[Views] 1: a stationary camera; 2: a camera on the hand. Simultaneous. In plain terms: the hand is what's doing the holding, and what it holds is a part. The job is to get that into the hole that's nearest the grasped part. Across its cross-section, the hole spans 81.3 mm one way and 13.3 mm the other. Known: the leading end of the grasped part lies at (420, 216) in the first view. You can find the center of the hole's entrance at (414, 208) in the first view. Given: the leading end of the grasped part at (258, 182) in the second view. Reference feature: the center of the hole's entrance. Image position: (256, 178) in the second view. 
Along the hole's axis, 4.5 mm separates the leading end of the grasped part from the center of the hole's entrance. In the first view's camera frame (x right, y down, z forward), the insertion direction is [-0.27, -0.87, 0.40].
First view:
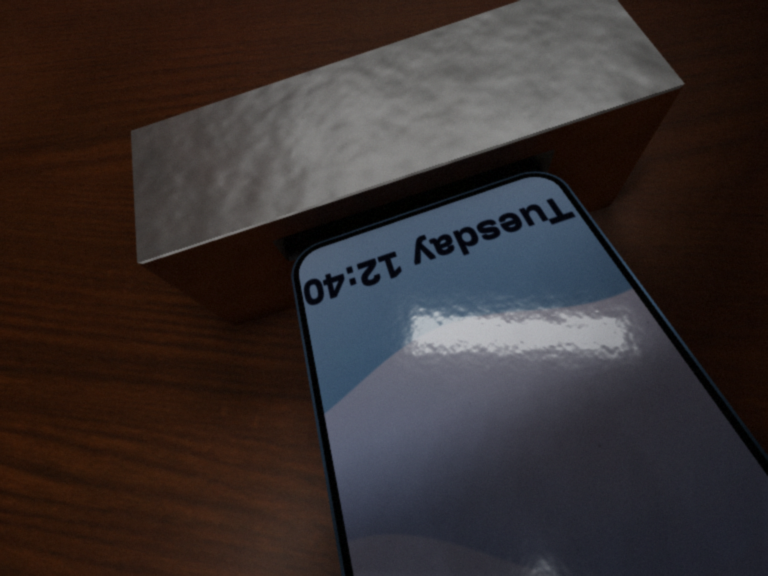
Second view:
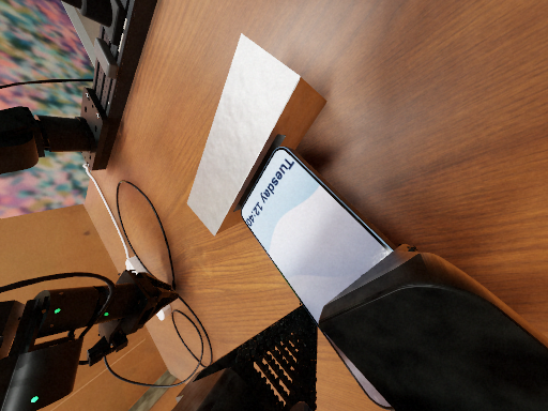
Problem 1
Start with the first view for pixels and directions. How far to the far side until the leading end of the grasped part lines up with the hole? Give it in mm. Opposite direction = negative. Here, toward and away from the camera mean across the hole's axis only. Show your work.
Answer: The first view: leading end at (420, 216), hole at (414, 208)
The second view: leading end at (258, 182), hole at (256, 178)
Let g be the gap along the axis, d the offset away from the first view's camera, and s the offset to the right in the first view
s ≈ 0.7 mm
In the first view it looks 2.7 mm out along the axis: 0.84 g + 0.53 d = 2.7
In the second view it looks 0.7 mm across the axis (down is positive): -0.62 d - 0.78 s = 0.7
Solving: g = 4.5 mm, d = -2.0 mm
Final answer: +2.0
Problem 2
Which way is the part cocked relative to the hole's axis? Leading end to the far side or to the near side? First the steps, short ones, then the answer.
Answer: If it were straight, the part would be seen about 59° from end-on
It's seen about 49° from end-on
Its rear end leans 59 - 49 = 10° to the near side, so its leading end points to the far side
Final answer: far side
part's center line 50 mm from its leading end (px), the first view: (489, 380)
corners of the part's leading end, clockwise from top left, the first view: (301, 246), (536, 167), (533, 188), (311, 263)
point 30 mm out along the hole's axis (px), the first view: (449, 301)
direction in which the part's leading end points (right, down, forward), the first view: [-0.25, -0.79, 0.56]
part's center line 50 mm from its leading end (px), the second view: (298, 229)
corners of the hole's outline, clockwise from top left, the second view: (277, 133), (286, 135), (242, 208), (232, 212)
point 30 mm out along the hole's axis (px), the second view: (281, 203)
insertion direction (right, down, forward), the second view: [-0.69, -0.69, 0.21]
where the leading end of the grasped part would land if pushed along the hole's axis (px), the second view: (255, 178)
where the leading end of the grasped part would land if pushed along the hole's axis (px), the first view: (415, 203)
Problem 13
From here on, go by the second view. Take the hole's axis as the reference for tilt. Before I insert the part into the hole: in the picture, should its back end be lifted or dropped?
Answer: Lifted
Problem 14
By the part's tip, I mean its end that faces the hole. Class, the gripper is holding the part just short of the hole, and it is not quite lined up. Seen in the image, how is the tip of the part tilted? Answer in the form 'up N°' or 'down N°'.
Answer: up 5°
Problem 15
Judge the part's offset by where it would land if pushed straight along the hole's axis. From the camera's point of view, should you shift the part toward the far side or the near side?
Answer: The far side
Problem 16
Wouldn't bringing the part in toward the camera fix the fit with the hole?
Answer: No
